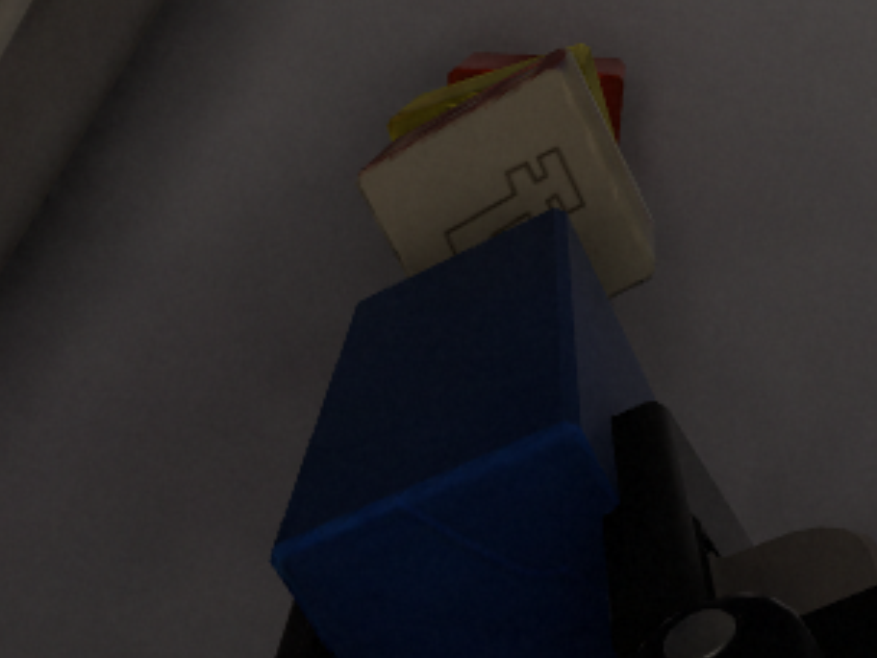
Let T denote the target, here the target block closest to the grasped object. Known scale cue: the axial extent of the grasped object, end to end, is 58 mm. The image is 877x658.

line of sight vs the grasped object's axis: 24°
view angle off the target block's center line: 14°
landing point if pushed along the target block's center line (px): (510, 335)
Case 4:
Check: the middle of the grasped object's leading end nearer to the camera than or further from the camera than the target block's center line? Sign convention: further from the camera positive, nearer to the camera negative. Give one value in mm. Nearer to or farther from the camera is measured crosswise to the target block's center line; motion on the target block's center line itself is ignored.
13
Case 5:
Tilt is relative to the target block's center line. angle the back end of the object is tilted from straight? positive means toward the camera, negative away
-4°
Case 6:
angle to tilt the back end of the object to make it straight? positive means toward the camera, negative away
+4°
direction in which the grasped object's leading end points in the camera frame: [0.08, -0.46, 0.89]
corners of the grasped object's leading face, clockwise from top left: (348, 304), (561, 201), (660, 399), (455, 486)
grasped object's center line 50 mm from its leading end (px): (493, 572)
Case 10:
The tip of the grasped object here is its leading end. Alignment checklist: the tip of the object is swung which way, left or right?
left
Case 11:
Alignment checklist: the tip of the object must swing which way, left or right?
right
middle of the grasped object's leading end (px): (505, 352)
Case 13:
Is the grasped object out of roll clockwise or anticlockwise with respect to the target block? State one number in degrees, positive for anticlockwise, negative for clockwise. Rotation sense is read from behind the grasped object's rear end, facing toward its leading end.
-1
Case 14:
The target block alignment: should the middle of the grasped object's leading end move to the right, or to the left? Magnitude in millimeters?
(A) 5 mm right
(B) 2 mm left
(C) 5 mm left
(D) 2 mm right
C
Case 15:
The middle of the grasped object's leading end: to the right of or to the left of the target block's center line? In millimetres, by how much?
right, 5 mm
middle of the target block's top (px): (504, 227)
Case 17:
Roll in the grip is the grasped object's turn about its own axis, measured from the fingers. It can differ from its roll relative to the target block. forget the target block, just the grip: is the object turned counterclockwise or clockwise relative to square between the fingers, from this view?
clockwise
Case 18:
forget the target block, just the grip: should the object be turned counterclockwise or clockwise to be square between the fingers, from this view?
counterclockwise
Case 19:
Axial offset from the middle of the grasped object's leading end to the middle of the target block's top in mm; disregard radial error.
Hard to tell when looking along the axis: about 0 to 17 mm. A side view would settle it.
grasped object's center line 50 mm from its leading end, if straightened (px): (453, 527)
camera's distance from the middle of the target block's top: 16.3 cm
